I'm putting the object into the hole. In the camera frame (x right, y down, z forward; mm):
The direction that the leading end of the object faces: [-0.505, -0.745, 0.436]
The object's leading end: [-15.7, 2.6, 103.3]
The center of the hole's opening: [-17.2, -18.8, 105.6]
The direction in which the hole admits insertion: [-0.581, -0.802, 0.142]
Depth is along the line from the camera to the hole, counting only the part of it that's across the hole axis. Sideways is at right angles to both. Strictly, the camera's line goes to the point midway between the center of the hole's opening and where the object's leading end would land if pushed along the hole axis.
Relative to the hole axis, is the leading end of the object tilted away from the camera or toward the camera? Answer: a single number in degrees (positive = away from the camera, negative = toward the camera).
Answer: +18

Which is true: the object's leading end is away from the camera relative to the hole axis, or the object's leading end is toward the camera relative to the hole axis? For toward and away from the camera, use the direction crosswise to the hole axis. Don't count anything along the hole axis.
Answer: Away

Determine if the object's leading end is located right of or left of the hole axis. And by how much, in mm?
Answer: Left, 11.3 mm

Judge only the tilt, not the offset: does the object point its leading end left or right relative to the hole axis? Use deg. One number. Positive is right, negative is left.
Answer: +3
